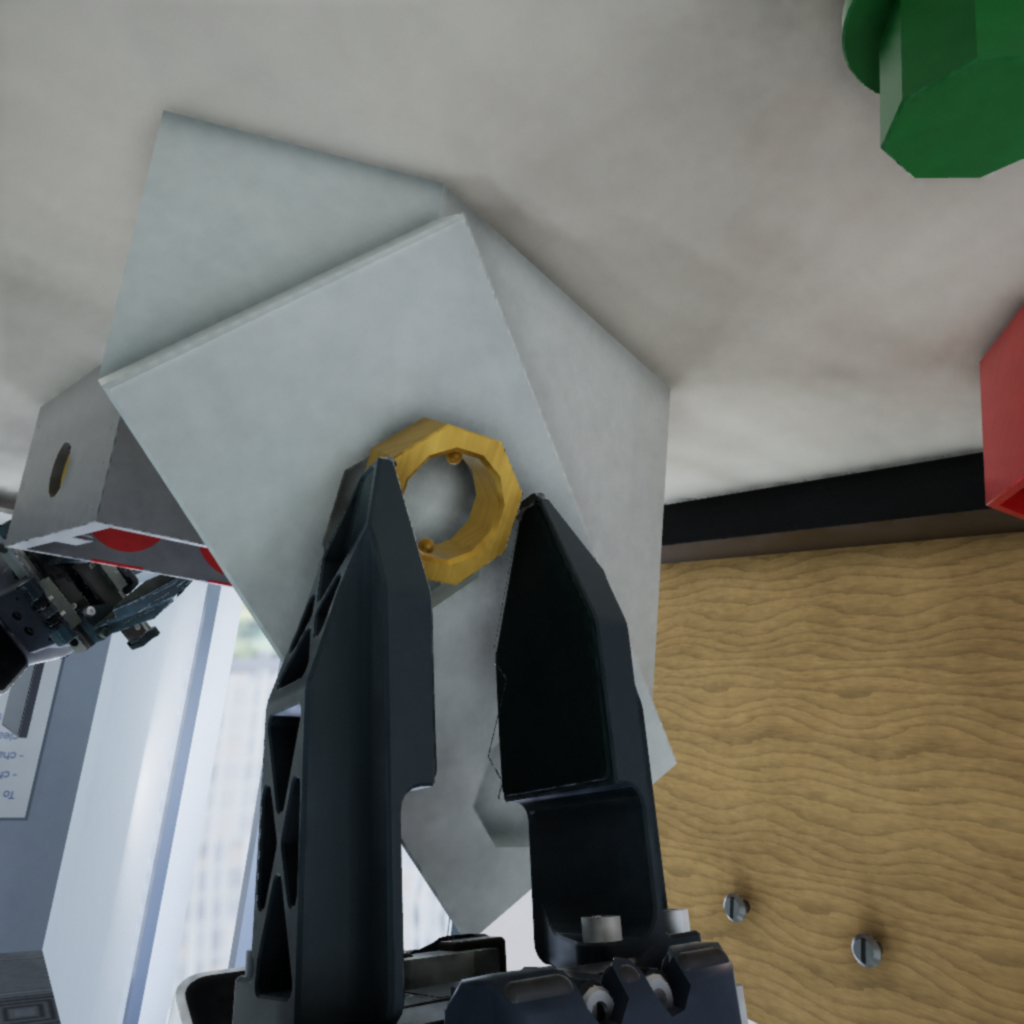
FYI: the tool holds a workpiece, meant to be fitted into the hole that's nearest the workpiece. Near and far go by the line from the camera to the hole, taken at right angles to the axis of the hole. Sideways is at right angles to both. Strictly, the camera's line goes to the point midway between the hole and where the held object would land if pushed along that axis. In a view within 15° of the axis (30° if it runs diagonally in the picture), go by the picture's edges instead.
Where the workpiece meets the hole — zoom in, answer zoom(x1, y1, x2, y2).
zoom(240, 240, 710, 710)
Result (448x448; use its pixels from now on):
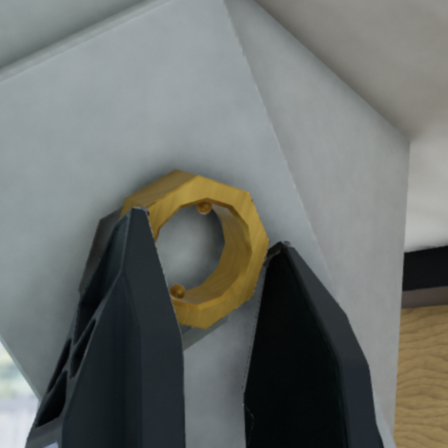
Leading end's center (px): (179, 243)
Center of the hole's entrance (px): (167, 273)
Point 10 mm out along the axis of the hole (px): (188, 286)
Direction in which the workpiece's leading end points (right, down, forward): [-0.52, -0.22, 0.82]
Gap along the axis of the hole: 1.7 mm
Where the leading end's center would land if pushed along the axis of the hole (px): (175, 241)

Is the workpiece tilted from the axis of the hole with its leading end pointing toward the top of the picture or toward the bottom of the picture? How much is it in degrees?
1° down

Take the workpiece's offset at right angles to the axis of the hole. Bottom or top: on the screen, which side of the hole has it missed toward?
top

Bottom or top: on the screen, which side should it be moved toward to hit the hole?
bottom

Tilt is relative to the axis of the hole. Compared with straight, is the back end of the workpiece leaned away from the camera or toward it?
Away from the camera
